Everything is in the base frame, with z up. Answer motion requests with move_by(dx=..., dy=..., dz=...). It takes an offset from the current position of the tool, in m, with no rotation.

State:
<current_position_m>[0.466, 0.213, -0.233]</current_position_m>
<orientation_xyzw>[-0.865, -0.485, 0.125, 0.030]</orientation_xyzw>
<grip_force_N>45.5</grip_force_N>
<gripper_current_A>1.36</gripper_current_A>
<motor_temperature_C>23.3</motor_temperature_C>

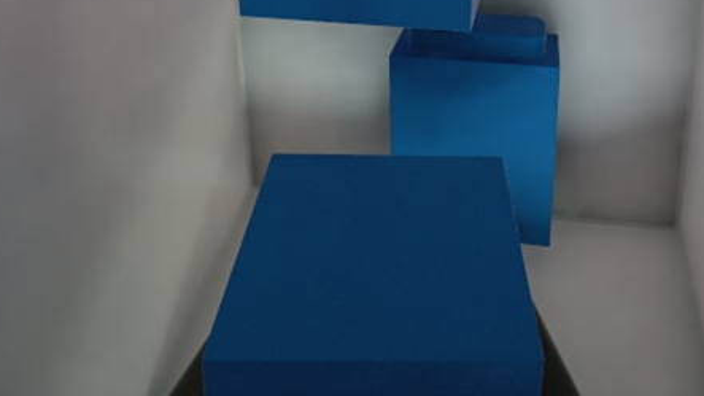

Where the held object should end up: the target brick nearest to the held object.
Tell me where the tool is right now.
[0.466, 0.213, -0.233]
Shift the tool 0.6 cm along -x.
move_by(dx=-0.006, dy=0.000, dz=0.000)
